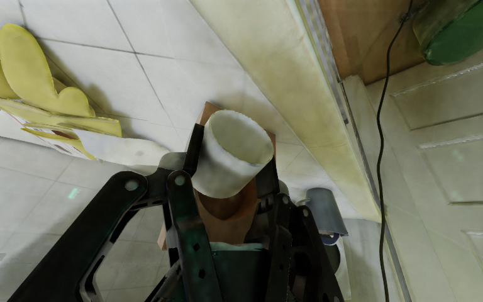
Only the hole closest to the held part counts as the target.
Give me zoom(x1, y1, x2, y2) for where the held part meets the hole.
zoom(130, 100, 330, 300)
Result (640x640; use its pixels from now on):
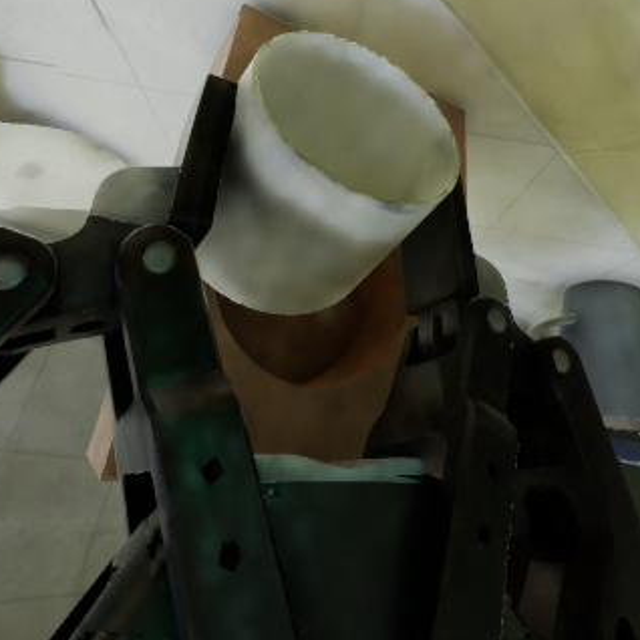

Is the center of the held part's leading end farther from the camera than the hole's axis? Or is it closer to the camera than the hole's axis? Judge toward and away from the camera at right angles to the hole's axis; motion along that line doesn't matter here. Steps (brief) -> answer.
Leading end at [275, 222], hole at [321, 279]
Gap along the axis ≈ 6.9 mm
Pushed straight in, it lands at [267, 228]
Its miss has a component of 26.0 px closer to the camera
Scale that way ≈ 2.9 px/mm
Offset = 26.0 / 2.9 = 9.0 mm
So: closer

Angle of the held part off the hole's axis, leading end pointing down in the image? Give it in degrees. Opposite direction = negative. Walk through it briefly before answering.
Leading end at [275, 222]
50 mm back along its center line: [360, 121]
If it were straight, that would be at [362, 161]
The difference has a component of 39.6 px up in the image
At about 4.45 px/mm, that's 39.6 / 4.45 = 8.9 mm
Its back end leans asin(8.9 / 50) = 10° that way, so its leading end points down in the image
So: +10

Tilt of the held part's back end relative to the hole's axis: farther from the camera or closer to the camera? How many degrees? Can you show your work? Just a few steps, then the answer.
Leading end at [275, 222]
50 mm back along its center line: [360, 121]
If it were straight, that would be at [362, 161]
The difference has a component of 20.2 px farther from the camera
At about 3.45 px/mm, that's 20.2 / 3.45 = 5.9 mm
Its back end leans asin(5.9 / 50) = 7° that way, so its leading end points closer to the camera
So: farther, 7°

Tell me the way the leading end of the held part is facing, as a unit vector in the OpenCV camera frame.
[-0.50, 0.55, 0.67]

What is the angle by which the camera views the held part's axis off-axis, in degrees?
36°
